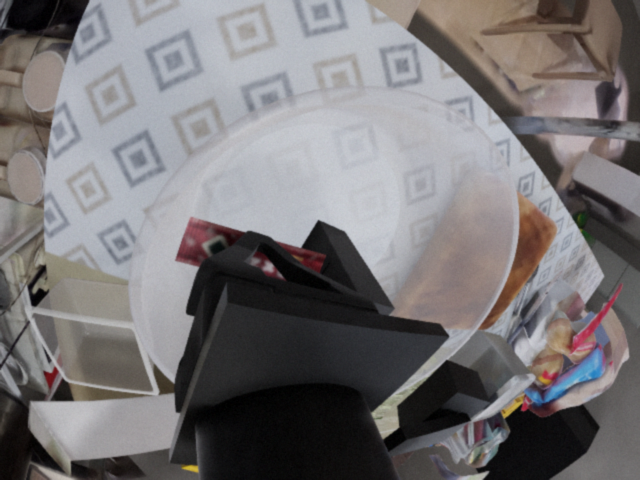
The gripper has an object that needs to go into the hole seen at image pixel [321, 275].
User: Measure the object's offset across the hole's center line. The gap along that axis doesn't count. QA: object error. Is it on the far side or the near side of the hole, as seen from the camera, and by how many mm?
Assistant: Near side, 10.9 mm
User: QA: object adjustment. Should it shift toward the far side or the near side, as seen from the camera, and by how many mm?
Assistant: Far side, 10.9 mm
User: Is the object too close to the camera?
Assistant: Yes.
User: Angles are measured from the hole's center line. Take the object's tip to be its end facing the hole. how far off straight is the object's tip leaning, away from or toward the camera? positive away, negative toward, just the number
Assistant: +2°
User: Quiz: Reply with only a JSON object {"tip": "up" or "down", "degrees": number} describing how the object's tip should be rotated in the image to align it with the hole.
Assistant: {"tip": "down", "degrees": 5}
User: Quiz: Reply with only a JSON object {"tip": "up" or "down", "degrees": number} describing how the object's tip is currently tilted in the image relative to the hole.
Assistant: {"tip": "up", "degrees": 5}
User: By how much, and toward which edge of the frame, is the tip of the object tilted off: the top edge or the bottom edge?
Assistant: 5° toward the top edge
